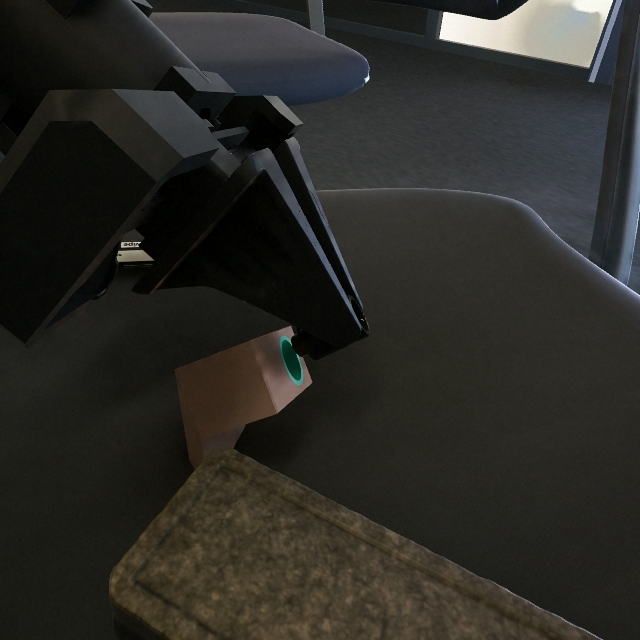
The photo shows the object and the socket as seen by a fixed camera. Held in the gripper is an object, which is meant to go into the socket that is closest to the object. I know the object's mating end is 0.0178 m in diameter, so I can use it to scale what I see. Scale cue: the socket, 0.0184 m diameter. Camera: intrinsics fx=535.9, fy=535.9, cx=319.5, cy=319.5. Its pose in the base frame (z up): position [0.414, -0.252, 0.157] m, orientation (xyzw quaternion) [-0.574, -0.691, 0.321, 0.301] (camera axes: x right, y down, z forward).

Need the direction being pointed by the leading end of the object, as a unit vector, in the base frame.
[0.20, -0.81, -0.55]
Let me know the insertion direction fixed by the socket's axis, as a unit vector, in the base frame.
[0.17, -0.87, -0.46]
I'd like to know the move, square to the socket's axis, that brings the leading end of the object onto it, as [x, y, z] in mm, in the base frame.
[-5.2, 3.3, -8.1]
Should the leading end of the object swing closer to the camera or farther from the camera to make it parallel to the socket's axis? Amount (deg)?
1.5° closer
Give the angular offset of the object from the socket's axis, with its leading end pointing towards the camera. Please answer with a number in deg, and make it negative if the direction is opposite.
-1.5
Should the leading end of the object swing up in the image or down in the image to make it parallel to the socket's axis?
Up
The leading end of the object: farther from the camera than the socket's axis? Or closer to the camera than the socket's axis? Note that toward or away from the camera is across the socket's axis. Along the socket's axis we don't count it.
Closer
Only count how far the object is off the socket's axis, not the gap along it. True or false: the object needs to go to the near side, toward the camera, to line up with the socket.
False
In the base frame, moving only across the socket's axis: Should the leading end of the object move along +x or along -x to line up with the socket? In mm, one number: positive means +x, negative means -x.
-5.2
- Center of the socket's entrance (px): [291, 360]
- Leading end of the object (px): [296, 347]
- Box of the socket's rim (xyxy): [281, 339, 301, 380]
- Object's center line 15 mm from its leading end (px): [328, 331]
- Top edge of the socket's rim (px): [284, 339]
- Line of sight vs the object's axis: 71.5°
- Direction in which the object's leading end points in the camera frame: [-0.86, 0.44, 0.26]
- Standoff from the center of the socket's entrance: 6.7 mm
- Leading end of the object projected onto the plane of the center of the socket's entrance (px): [281, 352]
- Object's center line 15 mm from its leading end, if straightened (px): [330, 334]
